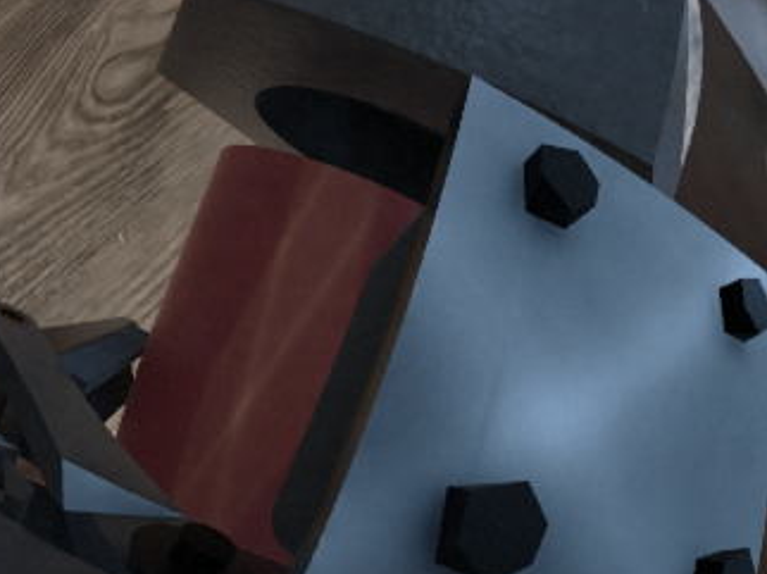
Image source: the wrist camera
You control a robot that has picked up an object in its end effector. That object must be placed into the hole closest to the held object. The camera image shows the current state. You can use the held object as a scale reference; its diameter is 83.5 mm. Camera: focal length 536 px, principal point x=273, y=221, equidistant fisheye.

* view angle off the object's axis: 79.1 degrees
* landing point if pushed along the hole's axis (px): x=397, y=166
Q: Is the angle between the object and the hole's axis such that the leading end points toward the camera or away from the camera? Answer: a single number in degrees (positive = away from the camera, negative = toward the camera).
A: 3.2
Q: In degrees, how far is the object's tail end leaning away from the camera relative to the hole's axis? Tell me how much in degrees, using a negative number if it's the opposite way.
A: -3.2
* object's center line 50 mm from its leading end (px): x=284, y=407
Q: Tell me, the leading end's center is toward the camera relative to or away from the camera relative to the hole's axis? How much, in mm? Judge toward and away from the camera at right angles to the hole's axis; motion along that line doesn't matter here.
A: Can't tell exactly from this view: somewhere between 14 mm toward and 2 mm toward. A closer look or another angle would help.
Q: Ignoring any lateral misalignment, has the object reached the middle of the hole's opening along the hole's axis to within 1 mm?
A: no
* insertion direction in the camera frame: [0.44, -0.89, 0.07]
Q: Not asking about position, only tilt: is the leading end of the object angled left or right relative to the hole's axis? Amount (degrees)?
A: left, 1.1 degrees
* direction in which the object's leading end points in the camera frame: [0.43, -0.89, 0.13]
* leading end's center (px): x=368, y=227
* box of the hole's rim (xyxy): [254, 86, 544, 241]
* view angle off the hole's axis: 75.7 degrees
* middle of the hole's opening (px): x=396, y=172
